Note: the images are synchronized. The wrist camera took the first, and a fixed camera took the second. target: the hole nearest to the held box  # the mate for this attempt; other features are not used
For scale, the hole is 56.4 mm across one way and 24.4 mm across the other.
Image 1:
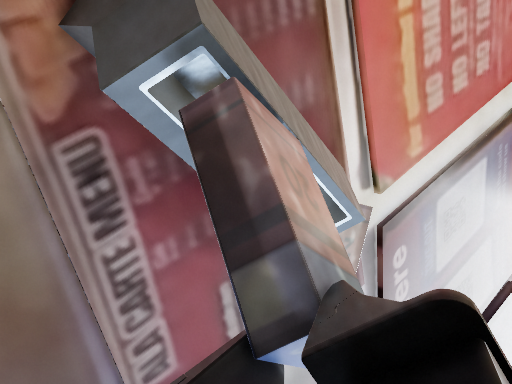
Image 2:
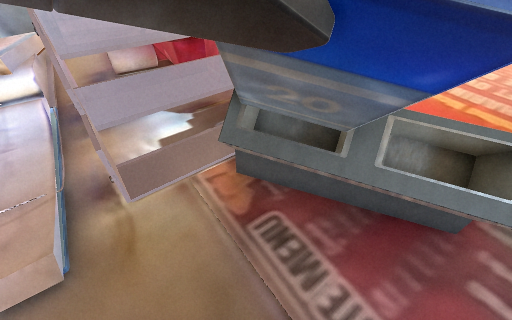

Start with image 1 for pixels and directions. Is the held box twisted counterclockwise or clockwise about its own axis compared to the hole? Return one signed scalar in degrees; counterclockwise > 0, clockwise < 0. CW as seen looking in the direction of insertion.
1
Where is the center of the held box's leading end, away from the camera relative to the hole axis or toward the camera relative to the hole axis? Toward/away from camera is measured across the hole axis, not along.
Toward
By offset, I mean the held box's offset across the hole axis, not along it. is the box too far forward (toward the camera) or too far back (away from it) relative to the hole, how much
too far forward, 3 mm
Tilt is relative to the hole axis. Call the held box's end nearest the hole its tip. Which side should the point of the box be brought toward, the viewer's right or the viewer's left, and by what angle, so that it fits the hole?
The viewer's right, 2°
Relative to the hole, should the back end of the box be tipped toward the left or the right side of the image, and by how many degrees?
Toward the left side, 2 degrees
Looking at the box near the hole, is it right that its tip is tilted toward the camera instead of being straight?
Yes
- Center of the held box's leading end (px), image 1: (244, 127)
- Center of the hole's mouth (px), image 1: (218, 116)
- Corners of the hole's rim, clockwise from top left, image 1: (146, 90), (203, 52), (279, 139), (229, 168)
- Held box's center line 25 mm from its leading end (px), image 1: (265, 184)
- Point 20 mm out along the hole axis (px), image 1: (229, 154)
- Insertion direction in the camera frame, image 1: [-0.24, -0.76, 0.61]
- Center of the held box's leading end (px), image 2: (299, 95)
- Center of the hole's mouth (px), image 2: (294, 118)
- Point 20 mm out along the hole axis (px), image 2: (293, 106)
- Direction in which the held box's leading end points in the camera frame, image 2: [0.05, 0.02, 1.00]
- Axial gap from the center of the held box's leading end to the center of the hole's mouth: 12 mm
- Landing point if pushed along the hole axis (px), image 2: (299, 103)
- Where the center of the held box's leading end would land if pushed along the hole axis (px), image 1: (236, 105)
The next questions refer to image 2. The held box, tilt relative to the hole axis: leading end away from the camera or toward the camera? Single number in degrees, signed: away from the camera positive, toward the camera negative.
4
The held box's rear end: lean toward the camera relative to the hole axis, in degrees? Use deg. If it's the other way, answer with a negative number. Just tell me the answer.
4
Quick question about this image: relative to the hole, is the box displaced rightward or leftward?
It's displaced rightward.
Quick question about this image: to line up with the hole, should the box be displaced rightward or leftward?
It should be displaced leftward.
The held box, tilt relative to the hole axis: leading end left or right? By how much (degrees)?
Left, 8°
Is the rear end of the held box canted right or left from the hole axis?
Right
